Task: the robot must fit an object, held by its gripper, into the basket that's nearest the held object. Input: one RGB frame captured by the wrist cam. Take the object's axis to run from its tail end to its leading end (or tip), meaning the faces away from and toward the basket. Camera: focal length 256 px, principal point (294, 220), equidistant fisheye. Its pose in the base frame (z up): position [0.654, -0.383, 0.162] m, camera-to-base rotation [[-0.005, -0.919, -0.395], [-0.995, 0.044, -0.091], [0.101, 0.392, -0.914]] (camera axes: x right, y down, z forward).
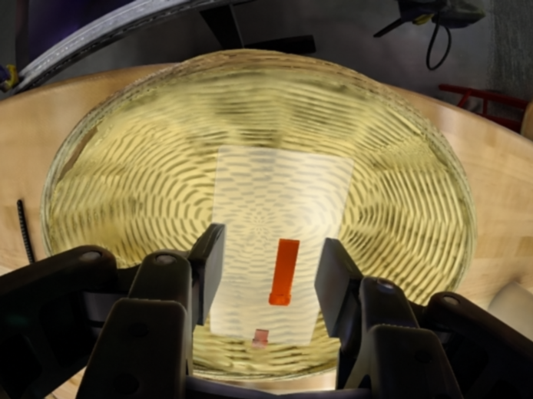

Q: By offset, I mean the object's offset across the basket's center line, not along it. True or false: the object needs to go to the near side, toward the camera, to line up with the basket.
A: False
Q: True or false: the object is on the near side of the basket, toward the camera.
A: True
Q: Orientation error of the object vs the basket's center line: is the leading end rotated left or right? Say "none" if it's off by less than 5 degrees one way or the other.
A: none
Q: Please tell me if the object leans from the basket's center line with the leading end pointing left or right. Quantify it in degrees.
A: Left, 0.4 degrees
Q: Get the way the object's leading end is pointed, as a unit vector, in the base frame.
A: [-0.09, 0.01, -1.00]
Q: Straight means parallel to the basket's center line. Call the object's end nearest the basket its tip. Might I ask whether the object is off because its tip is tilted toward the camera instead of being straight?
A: No
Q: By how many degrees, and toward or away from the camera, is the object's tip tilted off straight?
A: 5.0 degrees, away from the camera.
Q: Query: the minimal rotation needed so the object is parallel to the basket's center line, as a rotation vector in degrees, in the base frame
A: [-1, -5, 0]
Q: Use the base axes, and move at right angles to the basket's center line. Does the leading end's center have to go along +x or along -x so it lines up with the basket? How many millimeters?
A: -x, 10.6 mm
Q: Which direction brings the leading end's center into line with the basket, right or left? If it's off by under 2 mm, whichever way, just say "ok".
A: Left
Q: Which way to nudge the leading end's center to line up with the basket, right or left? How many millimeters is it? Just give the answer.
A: Left, 6.0 mm
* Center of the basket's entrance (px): (256, 278)
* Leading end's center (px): (271, 261)
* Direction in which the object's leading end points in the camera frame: [-0.11, -0.31, 0.94]
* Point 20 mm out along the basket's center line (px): (255, 309)
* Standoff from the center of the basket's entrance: 3.9 mm
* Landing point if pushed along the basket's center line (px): (270, 256)
